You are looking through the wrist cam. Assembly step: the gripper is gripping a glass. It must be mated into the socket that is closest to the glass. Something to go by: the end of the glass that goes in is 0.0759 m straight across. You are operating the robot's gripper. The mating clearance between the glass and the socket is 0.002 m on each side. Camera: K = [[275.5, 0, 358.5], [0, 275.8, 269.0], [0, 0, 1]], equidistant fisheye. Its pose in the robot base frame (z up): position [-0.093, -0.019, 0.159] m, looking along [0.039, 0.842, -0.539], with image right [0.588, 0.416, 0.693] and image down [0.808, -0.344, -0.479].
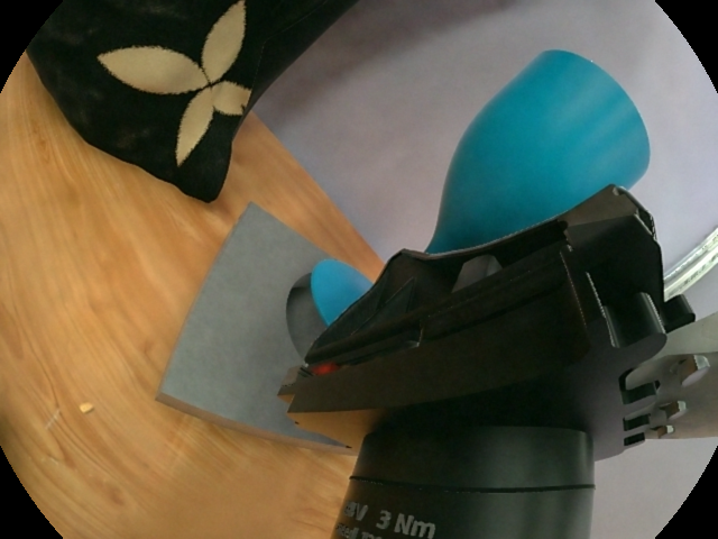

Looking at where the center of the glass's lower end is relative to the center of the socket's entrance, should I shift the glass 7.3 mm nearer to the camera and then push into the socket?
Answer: Not yet. That move goes the wrong way. Tilt the glass's back end 8.3° toward the bottom of the picture and 9.5° nearer to the camera, pivoting on its leading end. Shift the glass 7.3 mm further from the camera. Then guide it straight in.
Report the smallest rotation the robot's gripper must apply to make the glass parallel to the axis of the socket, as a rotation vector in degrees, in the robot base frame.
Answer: [11, 6, 0]
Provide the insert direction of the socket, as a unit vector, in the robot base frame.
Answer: [0.00, 0.00, -1.00]
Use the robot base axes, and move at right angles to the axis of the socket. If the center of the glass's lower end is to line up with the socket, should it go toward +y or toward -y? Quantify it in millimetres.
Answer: +y, 7.2 mm
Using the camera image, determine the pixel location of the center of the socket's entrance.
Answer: (339, 326)
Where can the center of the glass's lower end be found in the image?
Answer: (363, 314)
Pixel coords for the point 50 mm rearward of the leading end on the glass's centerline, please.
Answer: (433, 257)
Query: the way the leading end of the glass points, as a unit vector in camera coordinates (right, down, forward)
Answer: [-0.69, 0.62, 0.37]
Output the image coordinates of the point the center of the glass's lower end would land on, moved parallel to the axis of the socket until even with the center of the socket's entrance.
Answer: (332, 330)
